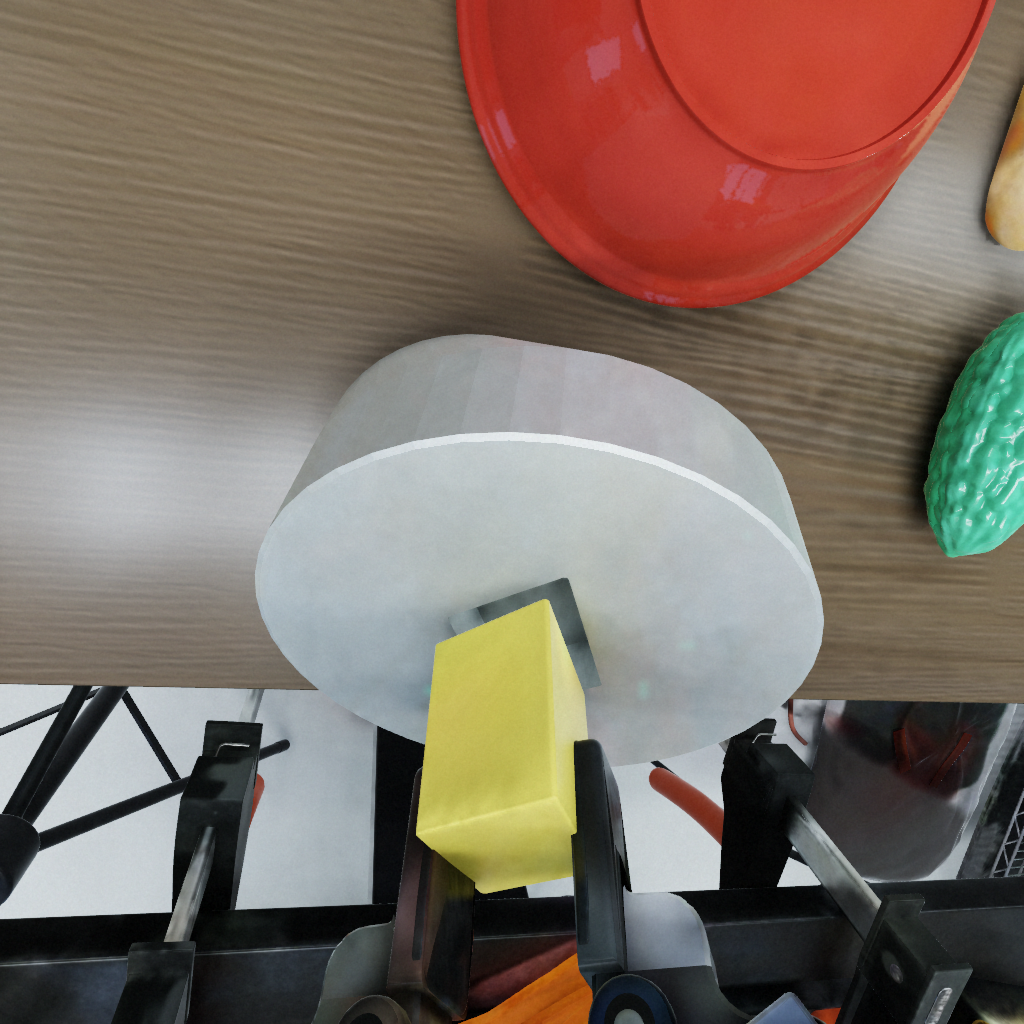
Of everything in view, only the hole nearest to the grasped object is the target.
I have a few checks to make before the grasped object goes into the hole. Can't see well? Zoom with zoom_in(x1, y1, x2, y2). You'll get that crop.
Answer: zoom_in(230, 440, 710, 920)
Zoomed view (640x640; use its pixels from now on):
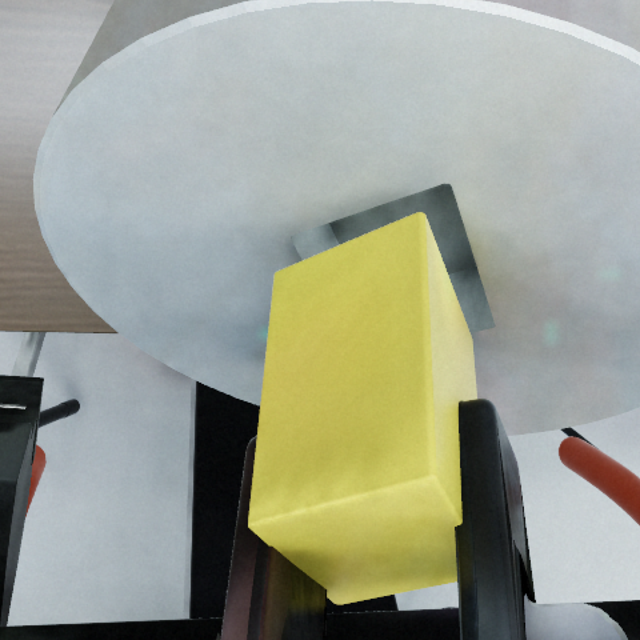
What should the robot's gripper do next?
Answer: Tilt the grasped object's back end 6° to the left, pivoting on its leading end. Move the grasped object 2.7 mm to the right. Then push it straight in.
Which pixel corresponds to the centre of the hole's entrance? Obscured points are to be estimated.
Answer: (396, 283)
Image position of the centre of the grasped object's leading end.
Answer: (378, 306)
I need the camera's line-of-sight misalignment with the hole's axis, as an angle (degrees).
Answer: 57°
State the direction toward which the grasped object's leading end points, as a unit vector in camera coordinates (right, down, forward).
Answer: [-0.01, -0.71, 0.71]
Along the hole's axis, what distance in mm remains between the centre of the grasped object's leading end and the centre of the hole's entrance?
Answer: 4.6 mm
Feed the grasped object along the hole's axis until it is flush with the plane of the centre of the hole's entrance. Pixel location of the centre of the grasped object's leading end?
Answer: (381, 283)
